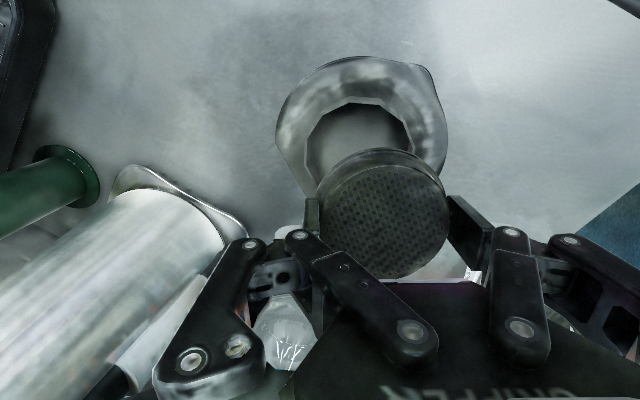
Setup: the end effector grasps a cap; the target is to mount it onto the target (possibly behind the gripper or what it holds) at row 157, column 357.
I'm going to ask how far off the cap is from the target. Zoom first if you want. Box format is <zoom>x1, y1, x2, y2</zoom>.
<zoom>230, 30, 520, 320</zoom>
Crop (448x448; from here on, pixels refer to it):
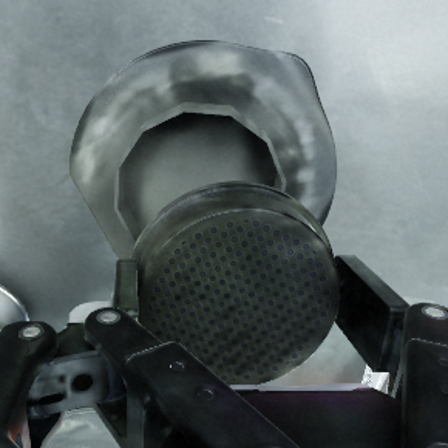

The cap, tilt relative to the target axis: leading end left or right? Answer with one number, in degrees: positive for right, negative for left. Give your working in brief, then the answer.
Leading end at (228, 281)
10 mm back along its center line: (234, 294)
If it were straight, that would be at (229, 295)
The difference has a component of 4.3 px right
At about 2.95 px/mm, that's 4.3 / 2.95 = 1.5 mm
Its back end leans asin(1.5 / 10) = 9° that way, so its leading end points left
Answer: -9

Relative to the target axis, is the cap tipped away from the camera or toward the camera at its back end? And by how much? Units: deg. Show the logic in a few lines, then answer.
Leading end at (228, 281)
10 mm back along its center line: (234, 294)
If it were straight, that would be at (229, 295)
The difference has a component of 0.6 px toward the camera
At about 2.53 px/mm, that's 0.6 / 2.53 = 0.2 mm
Its back end leans asin(0.2 / 10) = 1° that way, so its leading end points away from the camera
Answer: toward, 1°

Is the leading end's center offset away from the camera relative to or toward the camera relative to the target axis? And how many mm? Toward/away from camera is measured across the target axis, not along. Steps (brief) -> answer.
Leading end at (228, 281), target at (197, 196)
Gap along the axis ≈ 13.7 mm
Pushed straight on, it lands at (227, 265)
Its miss has a component of 70.1 px away from the camera
Scale that way ≈ 2.45 px/mm
Offset = 70.1 / 2.45 = 28.6 mm
Answer: away, 28.6 mm

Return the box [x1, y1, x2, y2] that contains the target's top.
[114, 107, 286, 271]

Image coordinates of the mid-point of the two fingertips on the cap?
(229, 271)

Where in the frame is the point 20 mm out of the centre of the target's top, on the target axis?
(196, 214)

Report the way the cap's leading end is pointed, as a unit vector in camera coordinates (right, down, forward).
[-0.02, -0.40, 0.92]

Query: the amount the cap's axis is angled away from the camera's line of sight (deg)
28°

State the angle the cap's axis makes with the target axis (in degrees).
8°
